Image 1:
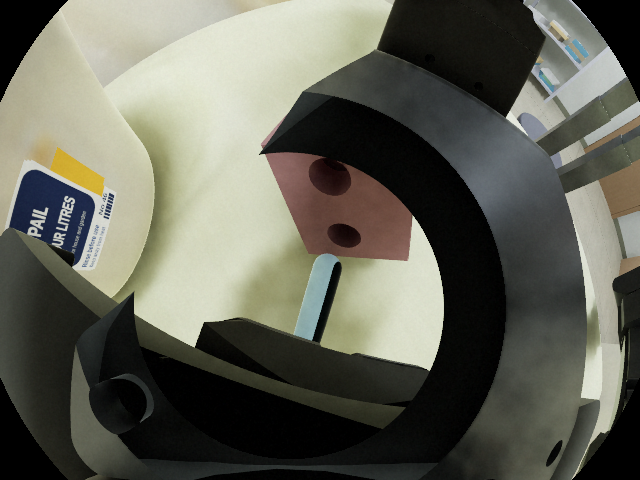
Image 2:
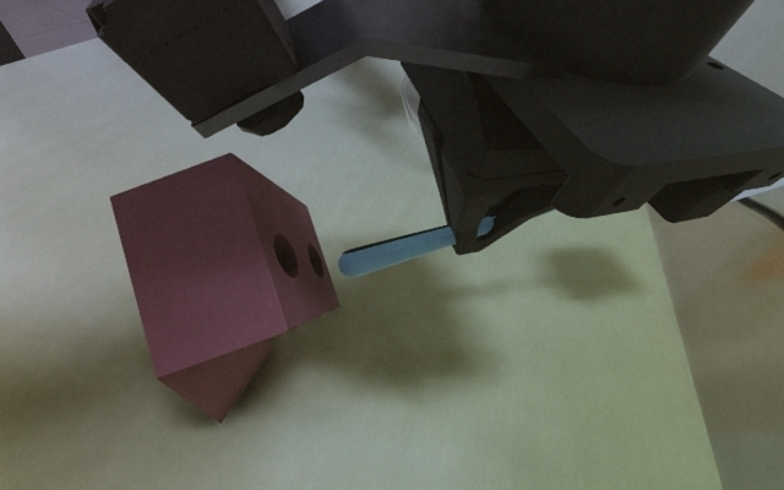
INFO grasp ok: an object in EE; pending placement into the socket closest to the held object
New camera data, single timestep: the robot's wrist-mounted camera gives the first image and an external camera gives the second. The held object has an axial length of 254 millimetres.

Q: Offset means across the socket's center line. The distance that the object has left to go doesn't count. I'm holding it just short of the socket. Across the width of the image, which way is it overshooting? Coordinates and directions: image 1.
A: To the left.

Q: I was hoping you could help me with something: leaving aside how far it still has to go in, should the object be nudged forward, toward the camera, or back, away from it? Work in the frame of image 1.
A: forward

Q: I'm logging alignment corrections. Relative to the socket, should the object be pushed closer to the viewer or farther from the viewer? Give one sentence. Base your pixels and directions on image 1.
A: It should be pushed closer to the viewer.

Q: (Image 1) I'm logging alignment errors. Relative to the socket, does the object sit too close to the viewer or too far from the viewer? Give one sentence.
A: It sits too far from the viewer.

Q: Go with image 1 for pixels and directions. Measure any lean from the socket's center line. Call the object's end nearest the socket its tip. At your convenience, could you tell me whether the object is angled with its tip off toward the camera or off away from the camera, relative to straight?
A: Toward

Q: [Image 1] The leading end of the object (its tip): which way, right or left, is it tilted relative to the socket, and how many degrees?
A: Right, 2°

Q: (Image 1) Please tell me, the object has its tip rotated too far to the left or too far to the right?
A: Too far to the right.
